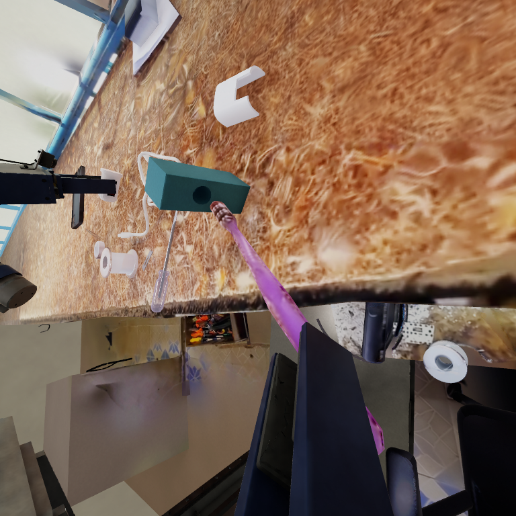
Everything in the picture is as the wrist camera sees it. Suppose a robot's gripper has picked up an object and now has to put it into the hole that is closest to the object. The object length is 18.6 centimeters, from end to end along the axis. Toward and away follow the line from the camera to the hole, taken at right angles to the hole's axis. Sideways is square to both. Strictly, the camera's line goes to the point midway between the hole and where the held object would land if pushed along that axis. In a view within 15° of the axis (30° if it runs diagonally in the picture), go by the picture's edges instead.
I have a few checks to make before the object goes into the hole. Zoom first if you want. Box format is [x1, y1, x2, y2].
[190, 160, 290, 260]
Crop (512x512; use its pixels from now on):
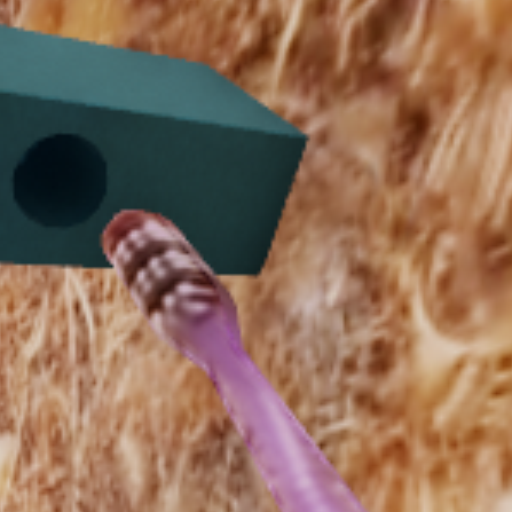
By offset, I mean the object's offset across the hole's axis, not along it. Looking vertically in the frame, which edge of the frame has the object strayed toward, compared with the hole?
The top edge
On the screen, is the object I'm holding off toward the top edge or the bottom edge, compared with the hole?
top
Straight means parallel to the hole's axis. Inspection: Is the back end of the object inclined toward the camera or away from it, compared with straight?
The back end is inclined 3° toward the camera.
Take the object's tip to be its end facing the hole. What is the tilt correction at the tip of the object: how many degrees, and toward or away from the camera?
3° toward the camera
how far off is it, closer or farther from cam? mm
closer, 2.6 mm
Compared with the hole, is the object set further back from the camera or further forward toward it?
Further forward
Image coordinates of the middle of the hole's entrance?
[61, 183]
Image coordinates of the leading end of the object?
[131, 226]
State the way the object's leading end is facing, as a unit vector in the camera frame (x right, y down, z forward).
[-0.46, -0.66, 0.60]
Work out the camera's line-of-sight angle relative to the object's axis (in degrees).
38
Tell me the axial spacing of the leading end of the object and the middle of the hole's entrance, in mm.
24.9
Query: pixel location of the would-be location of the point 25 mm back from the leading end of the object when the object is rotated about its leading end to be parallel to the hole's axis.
[212, 299]
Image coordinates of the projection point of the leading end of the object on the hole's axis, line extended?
[130, 247]
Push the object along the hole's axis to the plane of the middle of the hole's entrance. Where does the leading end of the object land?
[62, 163]
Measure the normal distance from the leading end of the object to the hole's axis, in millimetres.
3.8
